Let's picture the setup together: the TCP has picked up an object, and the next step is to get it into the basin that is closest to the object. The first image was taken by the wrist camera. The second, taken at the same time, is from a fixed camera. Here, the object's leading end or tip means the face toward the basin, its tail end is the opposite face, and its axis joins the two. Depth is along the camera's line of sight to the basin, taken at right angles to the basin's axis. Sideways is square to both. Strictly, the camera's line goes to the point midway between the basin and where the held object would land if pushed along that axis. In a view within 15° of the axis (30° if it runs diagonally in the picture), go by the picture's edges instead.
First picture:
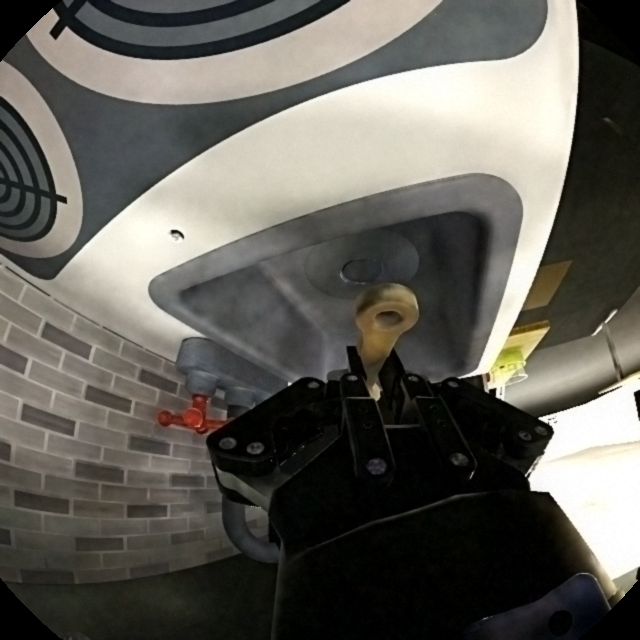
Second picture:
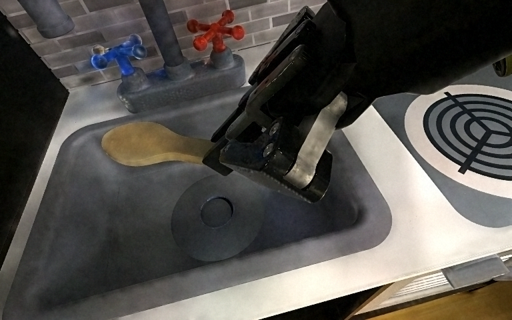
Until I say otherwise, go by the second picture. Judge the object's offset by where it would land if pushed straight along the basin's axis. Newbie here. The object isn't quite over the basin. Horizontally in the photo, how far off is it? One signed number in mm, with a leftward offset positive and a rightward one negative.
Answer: -8.8 mm
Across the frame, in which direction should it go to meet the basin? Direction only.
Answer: left
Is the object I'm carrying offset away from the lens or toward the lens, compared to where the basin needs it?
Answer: It's offset toward the lens.
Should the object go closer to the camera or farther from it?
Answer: Farther
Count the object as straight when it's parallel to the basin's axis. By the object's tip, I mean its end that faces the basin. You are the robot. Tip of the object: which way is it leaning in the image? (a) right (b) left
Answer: b
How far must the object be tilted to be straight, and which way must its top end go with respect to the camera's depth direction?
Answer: 3.7 degrees, top end away from the camera
